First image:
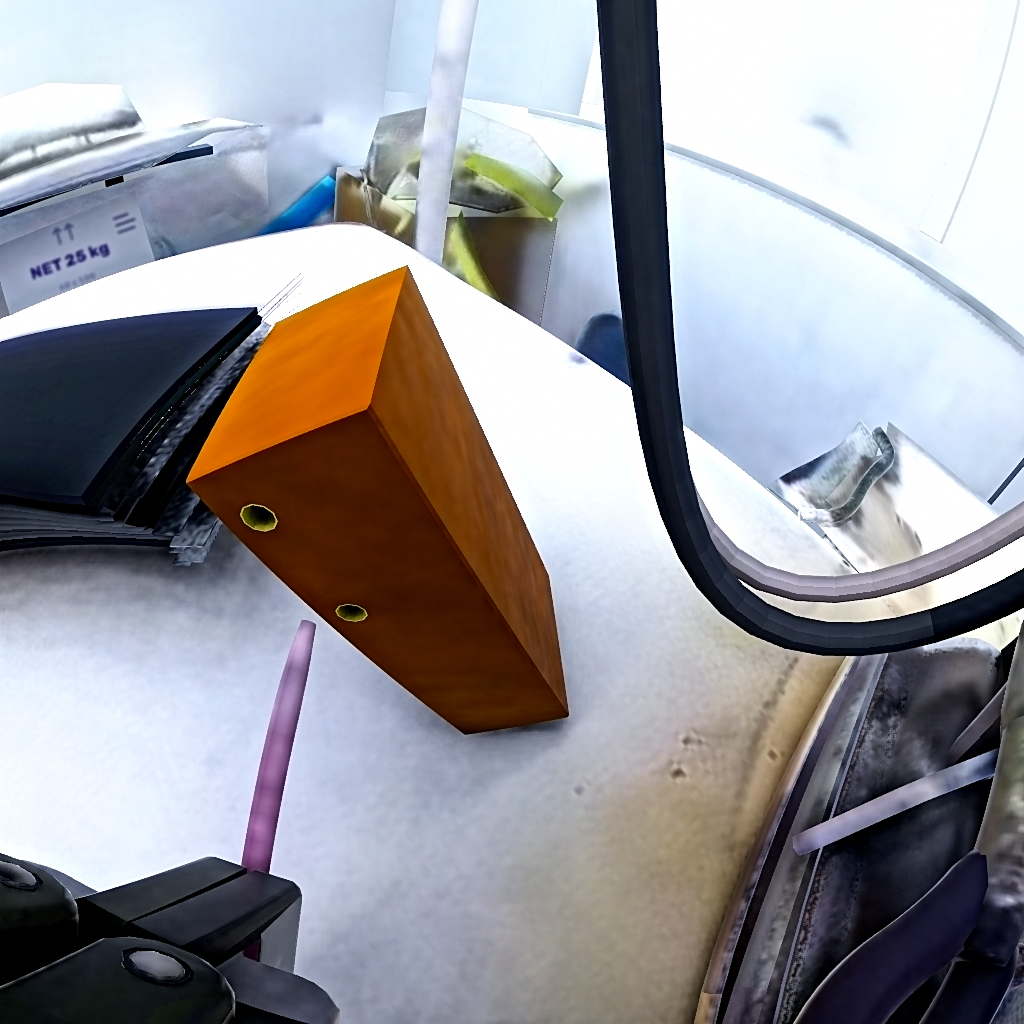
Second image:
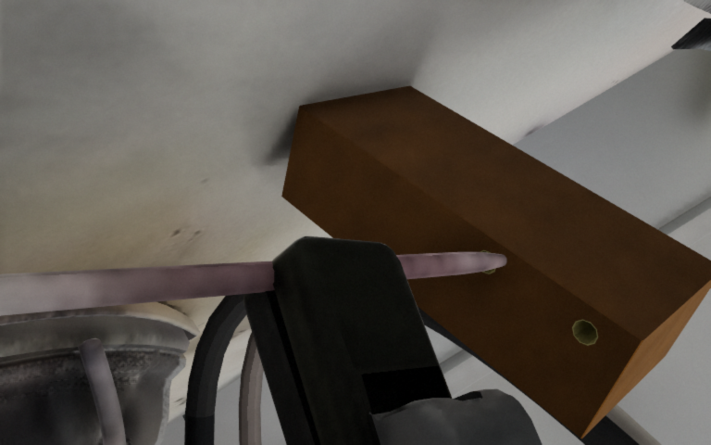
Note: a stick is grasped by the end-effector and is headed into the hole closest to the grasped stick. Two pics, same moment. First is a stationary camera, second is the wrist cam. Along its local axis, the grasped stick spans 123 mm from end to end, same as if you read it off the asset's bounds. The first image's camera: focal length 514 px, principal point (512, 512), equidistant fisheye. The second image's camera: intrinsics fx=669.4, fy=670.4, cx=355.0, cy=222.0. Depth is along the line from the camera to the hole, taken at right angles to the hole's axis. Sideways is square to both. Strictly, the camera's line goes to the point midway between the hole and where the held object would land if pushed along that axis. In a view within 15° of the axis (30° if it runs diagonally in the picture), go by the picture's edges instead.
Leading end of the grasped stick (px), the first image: (308, 622)
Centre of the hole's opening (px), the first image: (351, 613)
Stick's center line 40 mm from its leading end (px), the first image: (255, 863)
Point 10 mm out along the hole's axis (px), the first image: (345, 665)
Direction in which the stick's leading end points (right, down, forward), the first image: [0.11, -0.83, 0.54]
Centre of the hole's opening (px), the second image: (486, 262)
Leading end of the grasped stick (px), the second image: (501, 260)
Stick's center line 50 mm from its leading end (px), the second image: (327, 272)
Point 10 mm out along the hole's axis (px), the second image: (459, 276)
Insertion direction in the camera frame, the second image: [0.70, -0.25, 0.67]
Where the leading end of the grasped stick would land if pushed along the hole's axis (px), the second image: (511, 255)
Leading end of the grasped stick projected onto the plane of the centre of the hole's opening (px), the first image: (311, 604)
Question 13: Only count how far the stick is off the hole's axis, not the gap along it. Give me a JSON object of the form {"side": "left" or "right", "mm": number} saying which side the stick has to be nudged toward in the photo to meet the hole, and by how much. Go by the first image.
{"side": "right", "mm": 6.9}
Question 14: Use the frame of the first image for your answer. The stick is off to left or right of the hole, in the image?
Left
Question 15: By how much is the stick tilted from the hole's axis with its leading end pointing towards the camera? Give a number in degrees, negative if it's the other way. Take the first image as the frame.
13
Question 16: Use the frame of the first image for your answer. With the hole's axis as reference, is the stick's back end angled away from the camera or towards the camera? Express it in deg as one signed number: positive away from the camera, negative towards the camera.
13
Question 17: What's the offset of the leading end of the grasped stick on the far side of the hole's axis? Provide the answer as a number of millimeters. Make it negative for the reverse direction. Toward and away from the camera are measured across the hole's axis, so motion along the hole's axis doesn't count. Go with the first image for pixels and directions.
-0.5
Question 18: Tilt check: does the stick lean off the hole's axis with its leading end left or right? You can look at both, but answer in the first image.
Right
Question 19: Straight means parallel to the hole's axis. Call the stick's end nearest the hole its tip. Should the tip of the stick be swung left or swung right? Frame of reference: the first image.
It should be swung left.
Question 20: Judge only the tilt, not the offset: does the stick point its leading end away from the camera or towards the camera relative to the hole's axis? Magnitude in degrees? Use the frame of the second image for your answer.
Away, 8°
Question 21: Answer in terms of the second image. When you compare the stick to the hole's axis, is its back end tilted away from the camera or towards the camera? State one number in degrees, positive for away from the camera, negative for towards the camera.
-8
